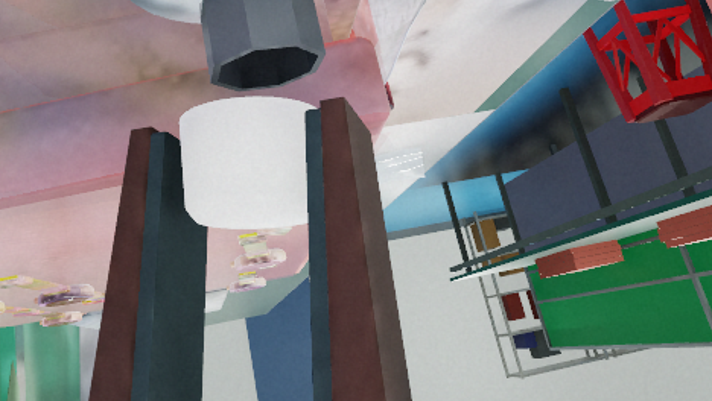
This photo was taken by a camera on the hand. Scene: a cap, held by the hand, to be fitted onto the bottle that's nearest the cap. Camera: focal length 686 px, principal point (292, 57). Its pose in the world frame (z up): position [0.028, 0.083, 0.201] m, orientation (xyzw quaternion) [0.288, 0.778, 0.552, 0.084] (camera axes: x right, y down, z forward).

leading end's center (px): (251, 121)
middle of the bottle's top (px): (267, 69)
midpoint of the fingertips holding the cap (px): (253, 142)
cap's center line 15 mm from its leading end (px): (253, 196)
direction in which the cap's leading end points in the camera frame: [-0.05, -0.92, 0.39]
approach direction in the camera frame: [-0.19, -0.91, 0.38]
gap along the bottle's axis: 8.5 mm
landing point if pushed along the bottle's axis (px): (244, 81)
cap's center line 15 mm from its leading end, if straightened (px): (264, 195)
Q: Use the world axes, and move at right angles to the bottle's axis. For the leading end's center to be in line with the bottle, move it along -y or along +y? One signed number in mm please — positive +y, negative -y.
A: -1.0
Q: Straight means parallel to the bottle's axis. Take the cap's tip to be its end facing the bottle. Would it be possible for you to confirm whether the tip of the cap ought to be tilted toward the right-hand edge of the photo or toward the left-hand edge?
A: It ought to be tilted toward the left-hand edge.
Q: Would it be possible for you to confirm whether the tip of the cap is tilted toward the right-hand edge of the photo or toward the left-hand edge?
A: It is tilted toward the right-hand edge.
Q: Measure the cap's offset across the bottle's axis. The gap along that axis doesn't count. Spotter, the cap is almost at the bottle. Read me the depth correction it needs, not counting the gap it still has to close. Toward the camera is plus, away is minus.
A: +4.3 mm
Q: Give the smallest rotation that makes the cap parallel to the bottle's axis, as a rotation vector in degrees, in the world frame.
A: [-5, -6, 0]
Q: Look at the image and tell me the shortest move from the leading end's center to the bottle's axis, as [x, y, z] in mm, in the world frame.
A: [-6.4, -1.0, 0.0]
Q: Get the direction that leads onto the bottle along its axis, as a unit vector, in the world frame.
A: [0.00, 0.00, -1.00]
